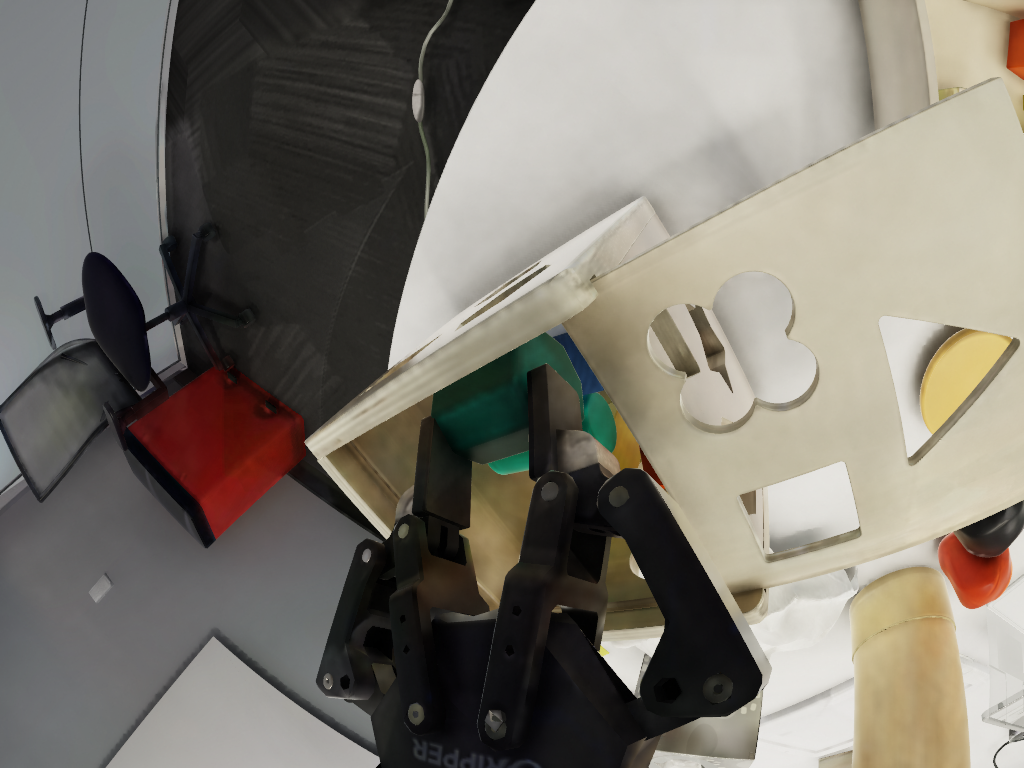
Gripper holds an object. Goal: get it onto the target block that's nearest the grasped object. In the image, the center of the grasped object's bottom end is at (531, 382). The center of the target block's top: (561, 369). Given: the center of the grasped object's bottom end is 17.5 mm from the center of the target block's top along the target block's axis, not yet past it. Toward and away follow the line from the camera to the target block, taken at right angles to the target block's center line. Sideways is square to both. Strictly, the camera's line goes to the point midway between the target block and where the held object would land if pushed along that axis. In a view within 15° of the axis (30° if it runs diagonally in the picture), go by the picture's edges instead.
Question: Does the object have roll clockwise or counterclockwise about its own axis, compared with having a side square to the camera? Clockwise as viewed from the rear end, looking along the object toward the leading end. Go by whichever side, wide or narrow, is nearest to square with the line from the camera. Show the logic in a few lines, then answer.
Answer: Across its leading end, its midline runs from (520, 360) to (542, 403)
Square to the camera, that would run from (517, 362) to (545, 401)
So it's rolled about 11° clockwise
Answer: Clockwise
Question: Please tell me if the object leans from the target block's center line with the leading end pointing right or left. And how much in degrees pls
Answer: Right, 10°
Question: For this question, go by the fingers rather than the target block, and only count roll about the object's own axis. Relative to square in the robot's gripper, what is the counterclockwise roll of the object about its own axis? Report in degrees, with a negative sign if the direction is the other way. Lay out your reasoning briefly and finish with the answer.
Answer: Across its leading end, its midline runs from (520, 360) to (542, 403)
Square in the fingers, that would run from (520, 360) to (541, 403)
So it's rolled about 1° counterclockwise
Answer: 1
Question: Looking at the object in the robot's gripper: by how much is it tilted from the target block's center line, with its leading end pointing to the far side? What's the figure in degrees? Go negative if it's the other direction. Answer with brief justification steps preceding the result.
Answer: Leading end at (531, 382)
30 mm back along its center line: (492, 410)
If it were straight, that would be at (500, 424)
The difference has a component of 6.2 px to the near side
At about 2.13 px/mm, that's 6.2 / 2.13 = 2.9 mm
Its rear end leans asin(2.9 / 30) = 6° that way, so its leading end points to the far side
Answer: 6
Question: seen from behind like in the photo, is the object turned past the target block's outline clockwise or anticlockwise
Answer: anticlockwise
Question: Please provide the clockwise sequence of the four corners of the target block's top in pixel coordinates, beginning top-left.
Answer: (517, 347), (579, 329), (605, 392), (545, 404)
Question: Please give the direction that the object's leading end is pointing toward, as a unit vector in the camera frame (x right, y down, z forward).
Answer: [0.48, -0.32, 0.82]
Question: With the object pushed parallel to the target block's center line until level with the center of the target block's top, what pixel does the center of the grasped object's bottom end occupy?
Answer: (545, 361)
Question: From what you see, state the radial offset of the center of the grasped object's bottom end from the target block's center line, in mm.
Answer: 7.4 mm
